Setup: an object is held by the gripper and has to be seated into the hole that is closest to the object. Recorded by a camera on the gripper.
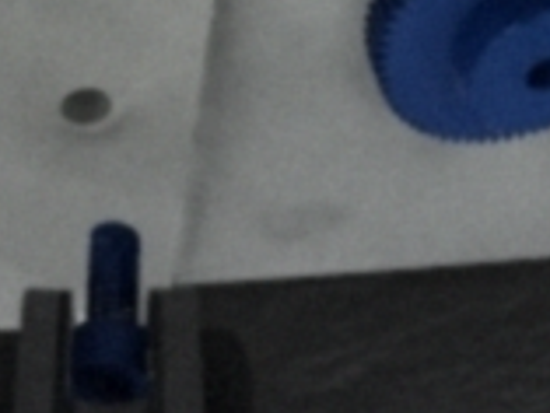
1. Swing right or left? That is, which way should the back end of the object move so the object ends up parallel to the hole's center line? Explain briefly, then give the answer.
Leading end at [114, 236]
20 mm back along its center line: [110, 346]
If it were straight, that would be at [128, 347]
The difference has a component of 17.5 px left
At about 7.01 px/mm, that's 17.5 / 7.01 = 2.5 mm
Its back end leans asin(2.5 / 20) = 7° that way, so its leading end points right
Answer: right
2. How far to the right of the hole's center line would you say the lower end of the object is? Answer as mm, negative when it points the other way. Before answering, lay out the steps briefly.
Leading end at [114, 236], hole at [86, 107]
Gap along the axis ≈ 31.8 mm
Pushed straight in, it lands at [98, 91]
Its miss has a component of 13.0 px right
Scale that way ≈ 5.65 px/mm
Offset = 13.0 / 5.65 = 2.3 mm
Answer: +2.3
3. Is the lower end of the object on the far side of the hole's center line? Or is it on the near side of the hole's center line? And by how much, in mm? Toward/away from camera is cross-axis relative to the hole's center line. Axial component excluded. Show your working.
Leading end at [114, 236], hole at [86, 107]
Gap along the axis ≈ 31.8 mm
Pushed straight in, it lands at [98, 91]
Its miss has a component of 14.6 px to the near side
Scale that way ≈ 3.97 px/mm
Offset = 14.6 / 3.97 = 3.7 mm
Answer: near side, 3.7 mm
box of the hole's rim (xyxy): [61, 89, 111, 124]
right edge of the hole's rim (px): [111, 104]
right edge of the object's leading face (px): [140, 235]
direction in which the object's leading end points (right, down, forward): [0.01, -0.75, 0.66]
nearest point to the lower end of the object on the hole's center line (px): [101, 251]
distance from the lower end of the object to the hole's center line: 4.3 mm
